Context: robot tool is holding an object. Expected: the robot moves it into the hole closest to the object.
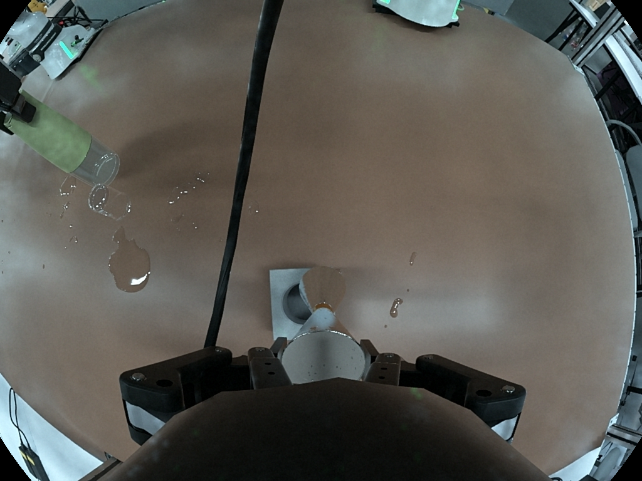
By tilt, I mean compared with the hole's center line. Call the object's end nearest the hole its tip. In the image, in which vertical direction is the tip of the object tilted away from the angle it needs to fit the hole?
Up
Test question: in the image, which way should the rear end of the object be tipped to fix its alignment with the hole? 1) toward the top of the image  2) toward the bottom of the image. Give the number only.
1
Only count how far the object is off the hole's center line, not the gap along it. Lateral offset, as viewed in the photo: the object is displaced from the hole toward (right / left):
Right
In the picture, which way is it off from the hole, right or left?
right
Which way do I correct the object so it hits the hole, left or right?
left
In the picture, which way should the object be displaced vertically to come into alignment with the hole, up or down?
Down
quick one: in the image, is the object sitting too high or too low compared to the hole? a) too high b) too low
a
